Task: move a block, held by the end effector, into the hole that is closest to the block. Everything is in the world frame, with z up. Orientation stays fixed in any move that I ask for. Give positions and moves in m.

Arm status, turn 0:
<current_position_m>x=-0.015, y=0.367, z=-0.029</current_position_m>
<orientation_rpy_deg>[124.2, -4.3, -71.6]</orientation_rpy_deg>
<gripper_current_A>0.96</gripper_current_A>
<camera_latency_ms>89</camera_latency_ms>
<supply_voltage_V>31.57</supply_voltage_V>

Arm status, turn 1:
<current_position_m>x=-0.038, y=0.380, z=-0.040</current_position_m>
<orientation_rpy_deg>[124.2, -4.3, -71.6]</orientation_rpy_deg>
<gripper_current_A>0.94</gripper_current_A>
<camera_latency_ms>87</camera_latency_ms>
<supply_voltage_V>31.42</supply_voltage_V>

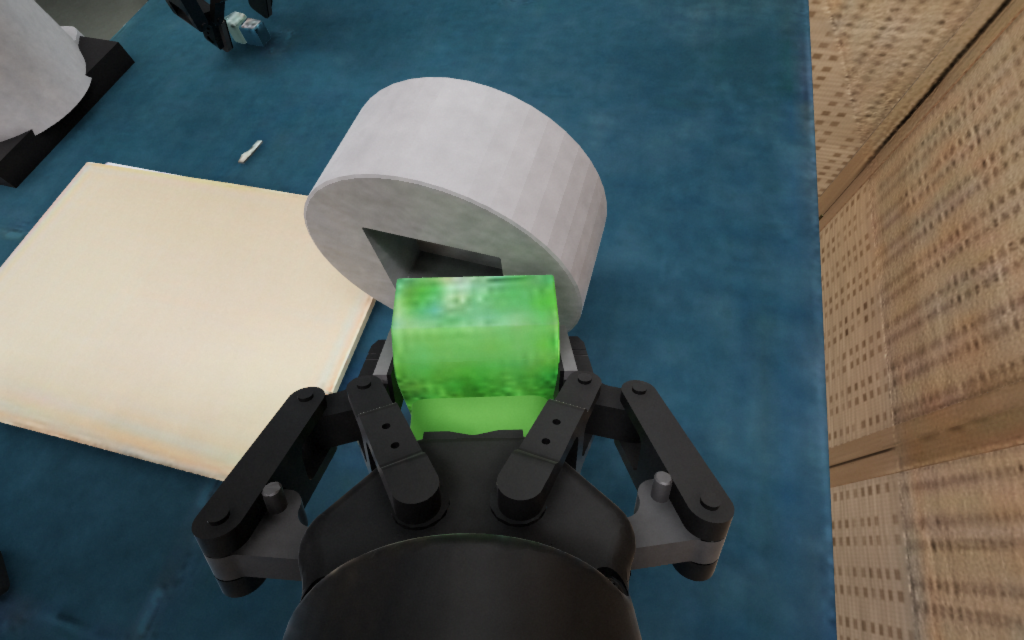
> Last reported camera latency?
87 ms
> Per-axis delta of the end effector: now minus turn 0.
x=-0.023, y=0.013, z=-0.011
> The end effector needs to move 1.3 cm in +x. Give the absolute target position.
x=-0.025, y=0.380, z=-0.040
